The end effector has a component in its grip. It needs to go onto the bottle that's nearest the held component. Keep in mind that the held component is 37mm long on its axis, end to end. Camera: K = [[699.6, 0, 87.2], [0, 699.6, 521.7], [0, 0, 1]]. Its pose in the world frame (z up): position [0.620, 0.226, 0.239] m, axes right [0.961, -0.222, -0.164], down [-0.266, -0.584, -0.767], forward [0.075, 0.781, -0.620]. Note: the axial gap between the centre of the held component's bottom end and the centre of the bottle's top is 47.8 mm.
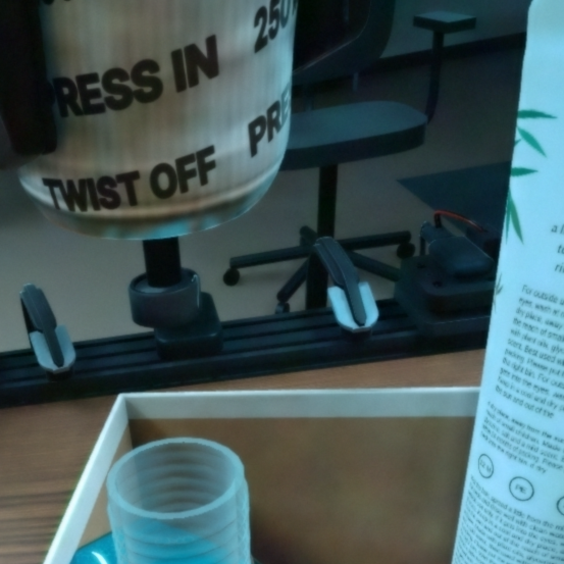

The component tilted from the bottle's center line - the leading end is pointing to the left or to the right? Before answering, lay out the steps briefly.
Leading end at (150, 181)
10 mm back along its center line: (147, 94)
If it were straight, that would be at (141, 90)
The difference has a component of 6.3 px to the right
At about 8.71 px/mm, that's 6.3 / 8.71 = 0.7 mm
Its top leans asin(0.7 / 10) = 4° that way, so its leading end points to the left
=> left
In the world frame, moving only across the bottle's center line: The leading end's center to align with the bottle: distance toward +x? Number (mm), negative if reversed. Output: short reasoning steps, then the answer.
Move to the right ≈ -1.0 mm, along [0.96, -0.26, 0.00]
Move away from the viewer ≈ 3.0 mm, along [0.26, 0.96, 0.00]
x: -1.0 × 0.96 + 3.0 × 0.26 = -0.2 mm
=> -0.2
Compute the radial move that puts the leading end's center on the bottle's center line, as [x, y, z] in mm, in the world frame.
[-0.2, 3.2, 0.0]
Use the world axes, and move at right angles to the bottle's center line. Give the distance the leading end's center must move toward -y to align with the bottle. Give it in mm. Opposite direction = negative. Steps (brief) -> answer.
Move to the right ≈ -1.0 mm, along [0.96, -0.26, 0.00]
Move away from the viewer ≈ 3.0 mm, along [0.26, 0.96, 0.00]
y: -1.0 × -0.26 + 3.0 × 0.96 = 3.1 mm
=> -3.1
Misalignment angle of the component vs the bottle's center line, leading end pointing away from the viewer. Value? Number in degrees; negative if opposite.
11
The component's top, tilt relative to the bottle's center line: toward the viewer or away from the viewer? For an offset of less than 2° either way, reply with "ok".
toward
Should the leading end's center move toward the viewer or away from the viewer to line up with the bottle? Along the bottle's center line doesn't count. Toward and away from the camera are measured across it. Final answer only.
away
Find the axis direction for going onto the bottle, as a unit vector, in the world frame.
[0.00, 0.00, -1.00]
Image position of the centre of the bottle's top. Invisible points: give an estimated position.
(174, 475)
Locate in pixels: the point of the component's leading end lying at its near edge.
(155, 245)
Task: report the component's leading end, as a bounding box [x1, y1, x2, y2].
[28, 130, 274, 244]
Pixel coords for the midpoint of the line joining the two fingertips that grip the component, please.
(162, 92)
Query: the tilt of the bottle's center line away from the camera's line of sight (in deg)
54°
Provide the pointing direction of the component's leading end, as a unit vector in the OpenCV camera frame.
[0.10, 0.64, 0.76]
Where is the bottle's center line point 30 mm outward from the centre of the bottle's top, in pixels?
(156, 308)
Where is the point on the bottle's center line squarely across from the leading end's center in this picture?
(141, 177)
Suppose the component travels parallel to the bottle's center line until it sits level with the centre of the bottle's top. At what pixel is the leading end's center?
(180, 484)
